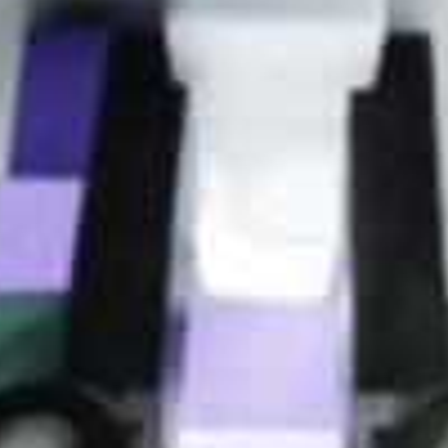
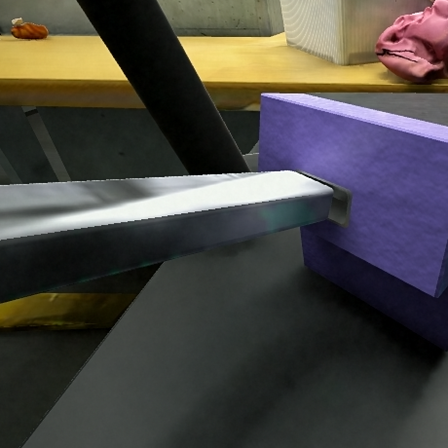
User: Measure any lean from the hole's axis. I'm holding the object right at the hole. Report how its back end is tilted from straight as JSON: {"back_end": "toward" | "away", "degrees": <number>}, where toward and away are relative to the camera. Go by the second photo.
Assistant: {"back_end": "toward", "degrees": 6}
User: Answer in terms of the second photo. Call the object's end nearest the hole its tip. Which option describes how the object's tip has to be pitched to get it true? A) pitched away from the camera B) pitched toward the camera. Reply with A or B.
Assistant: B
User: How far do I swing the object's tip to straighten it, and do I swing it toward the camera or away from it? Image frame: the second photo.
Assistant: 6°, toward the camera
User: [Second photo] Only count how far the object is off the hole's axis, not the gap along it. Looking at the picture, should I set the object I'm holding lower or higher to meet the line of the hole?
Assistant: lower
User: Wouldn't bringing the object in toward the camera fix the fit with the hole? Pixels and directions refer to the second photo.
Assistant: Yes
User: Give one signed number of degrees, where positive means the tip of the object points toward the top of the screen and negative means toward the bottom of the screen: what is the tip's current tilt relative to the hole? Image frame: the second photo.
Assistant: -7
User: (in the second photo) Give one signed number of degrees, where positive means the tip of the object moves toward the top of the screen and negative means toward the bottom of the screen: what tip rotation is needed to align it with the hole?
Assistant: 7
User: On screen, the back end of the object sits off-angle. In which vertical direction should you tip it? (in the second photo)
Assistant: Down
